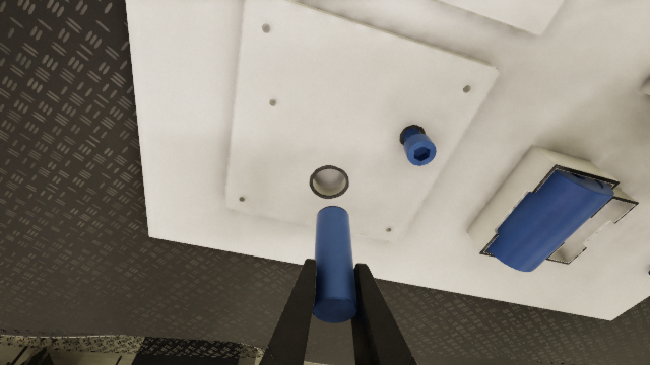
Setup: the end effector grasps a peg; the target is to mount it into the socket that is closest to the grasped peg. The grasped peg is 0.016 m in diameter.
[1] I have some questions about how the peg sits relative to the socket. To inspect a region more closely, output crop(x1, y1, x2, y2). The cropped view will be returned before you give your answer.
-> crop(230, 120, 430, 320)
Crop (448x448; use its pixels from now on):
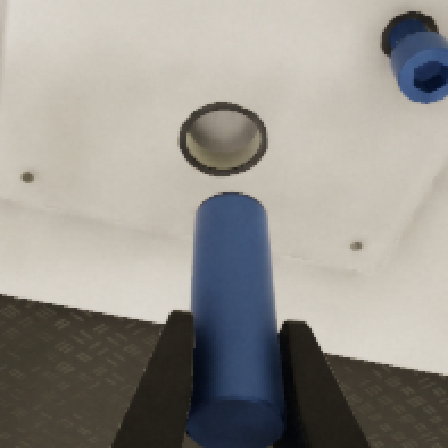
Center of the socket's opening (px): (223, 141)
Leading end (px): (231, 218)
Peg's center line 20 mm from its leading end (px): (232, 288)
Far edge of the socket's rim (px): (224, 171)
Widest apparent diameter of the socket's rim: 75 px
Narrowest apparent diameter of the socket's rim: 61 px
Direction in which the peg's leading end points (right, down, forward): [0.01, -0.57, 0.82]
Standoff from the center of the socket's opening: 2.4 cm
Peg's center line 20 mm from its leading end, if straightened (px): (233, 288)
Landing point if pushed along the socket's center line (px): (229, 153)
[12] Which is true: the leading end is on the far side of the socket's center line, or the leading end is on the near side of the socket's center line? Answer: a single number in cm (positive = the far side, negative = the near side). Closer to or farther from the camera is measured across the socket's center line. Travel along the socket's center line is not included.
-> 0.4
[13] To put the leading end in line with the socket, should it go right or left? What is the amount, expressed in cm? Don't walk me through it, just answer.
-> 0.1 cm left
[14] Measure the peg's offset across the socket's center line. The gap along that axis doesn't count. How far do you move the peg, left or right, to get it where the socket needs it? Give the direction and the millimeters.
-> 1 mm left
